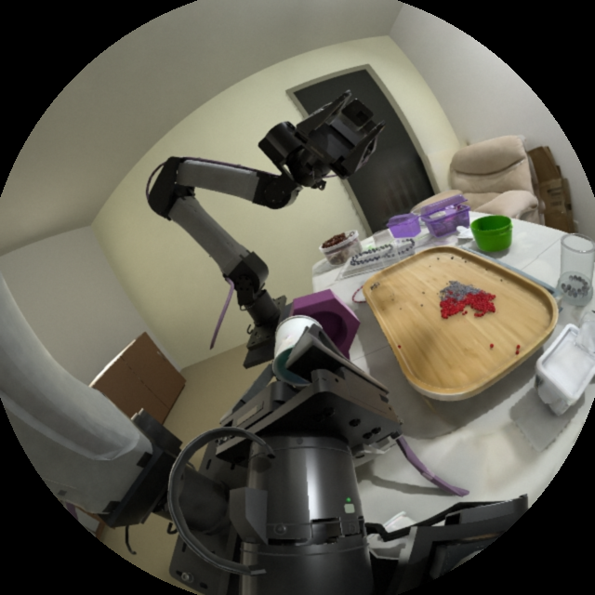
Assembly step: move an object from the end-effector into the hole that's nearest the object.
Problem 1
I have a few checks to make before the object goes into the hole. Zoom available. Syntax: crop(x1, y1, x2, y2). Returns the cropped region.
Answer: crop(240, 250, 400, 410)
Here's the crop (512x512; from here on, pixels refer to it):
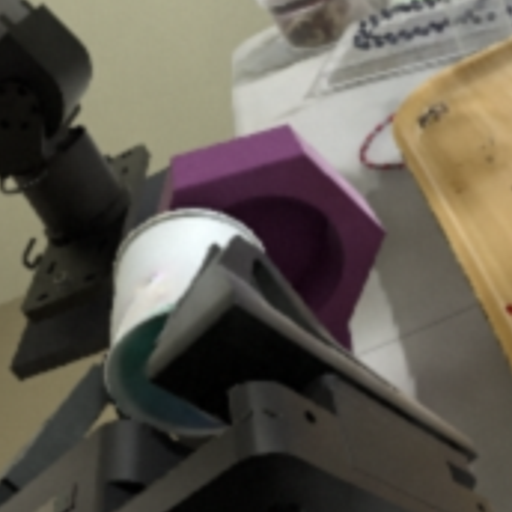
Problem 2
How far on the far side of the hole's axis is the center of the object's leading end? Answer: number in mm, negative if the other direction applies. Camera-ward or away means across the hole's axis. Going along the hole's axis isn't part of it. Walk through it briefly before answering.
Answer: Leading end at [190, 275], hole at [266, 268]
Gap along the axis ≈ 3.6 mm
Pushed straight in, it lands at [190, 269]
Its miss has a component of 14.7 px towards the camera
Scale that way ≈ 2.65 px/mm
Offset = 14.7 / 2.65 = 5.5 mm
Answer: -5.5
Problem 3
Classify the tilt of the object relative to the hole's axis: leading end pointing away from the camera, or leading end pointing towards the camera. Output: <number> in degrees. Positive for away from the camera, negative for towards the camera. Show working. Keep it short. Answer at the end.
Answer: If it were straight, the object would be seen about 31° from end-on
It's seen about 36° from end-on
Its rear end leans 36 - 31 = 5° away from the camera, so its leading end points towards the camera
Answer: -5
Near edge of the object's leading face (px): [175, 210]
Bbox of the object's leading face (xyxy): [113, 208, 267, 333]
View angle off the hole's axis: 32 deg
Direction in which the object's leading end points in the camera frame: [-0.03, -0.44, 0.90]
